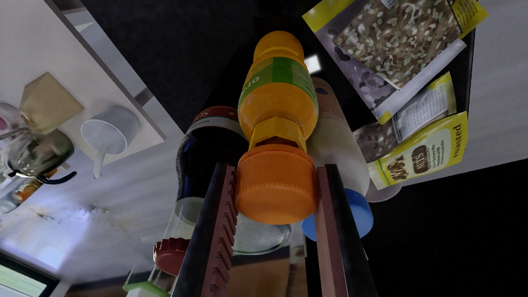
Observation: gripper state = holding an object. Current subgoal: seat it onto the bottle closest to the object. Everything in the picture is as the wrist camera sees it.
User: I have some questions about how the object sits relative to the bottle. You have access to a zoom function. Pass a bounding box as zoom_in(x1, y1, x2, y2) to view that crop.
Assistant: zoom_in(220, 100, 340, 220)
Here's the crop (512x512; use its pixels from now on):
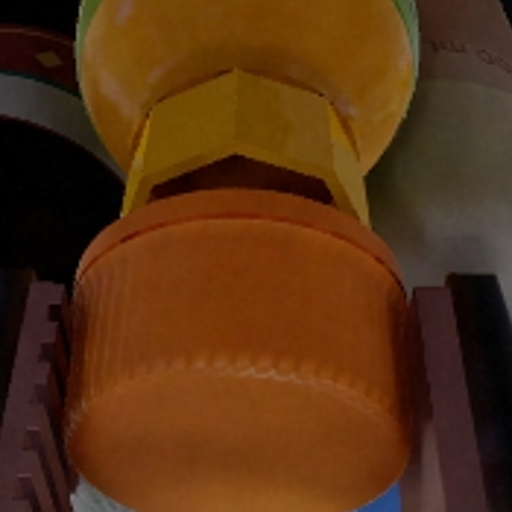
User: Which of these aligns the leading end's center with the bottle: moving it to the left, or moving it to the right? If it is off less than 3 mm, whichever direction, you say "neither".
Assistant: neither
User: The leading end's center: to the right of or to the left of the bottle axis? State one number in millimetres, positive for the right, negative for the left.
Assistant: -0.3
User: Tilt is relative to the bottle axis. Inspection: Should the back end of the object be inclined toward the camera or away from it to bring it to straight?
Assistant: The back end should be inclined 10° toward the camera.
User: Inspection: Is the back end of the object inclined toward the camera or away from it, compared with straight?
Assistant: The back end is inclined 10° away from the camera.
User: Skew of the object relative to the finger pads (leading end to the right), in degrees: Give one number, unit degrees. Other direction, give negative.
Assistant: 0
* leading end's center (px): (238, 300)
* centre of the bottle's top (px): (241, 248)
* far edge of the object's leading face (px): (236, 387)
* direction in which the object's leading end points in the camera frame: [0.05, -0.74, 0.67]
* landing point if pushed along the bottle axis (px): (239, 248)
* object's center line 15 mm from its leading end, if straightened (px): (235, 420)
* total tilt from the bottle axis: 10°
